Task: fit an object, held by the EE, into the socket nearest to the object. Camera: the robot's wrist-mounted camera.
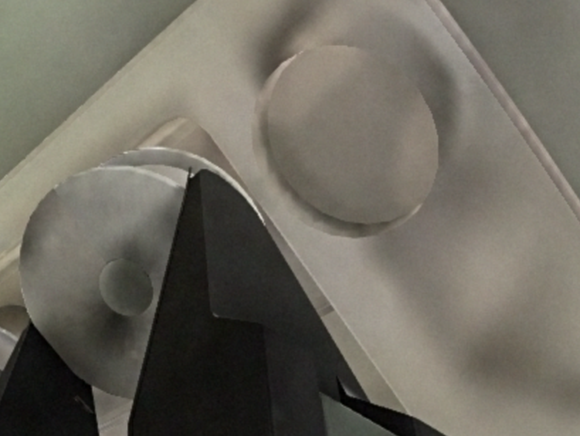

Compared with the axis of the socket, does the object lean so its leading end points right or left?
Left
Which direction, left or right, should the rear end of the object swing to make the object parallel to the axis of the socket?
Left
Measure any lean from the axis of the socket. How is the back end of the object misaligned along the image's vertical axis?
Tilted up
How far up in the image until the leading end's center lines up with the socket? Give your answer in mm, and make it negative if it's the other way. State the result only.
+5
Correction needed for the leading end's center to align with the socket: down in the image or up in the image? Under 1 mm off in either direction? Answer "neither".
Up
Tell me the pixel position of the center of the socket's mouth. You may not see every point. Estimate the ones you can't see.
(341, 144)
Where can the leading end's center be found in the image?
(165, 258)
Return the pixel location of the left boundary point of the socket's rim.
(250, 127)
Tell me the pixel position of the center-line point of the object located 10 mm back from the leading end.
(127, 286)
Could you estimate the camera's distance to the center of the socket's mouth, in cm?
12.7 cm
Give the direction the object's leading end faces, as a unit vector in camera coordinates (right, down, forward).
[0.41, -0.18, 0.89]
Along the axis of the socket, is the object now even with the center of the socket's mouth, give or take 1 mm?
No
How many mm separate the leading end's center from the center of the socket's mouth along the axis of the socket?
33 mm
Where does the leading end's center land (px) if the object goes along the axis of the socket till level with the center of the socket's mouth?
(283, 167)
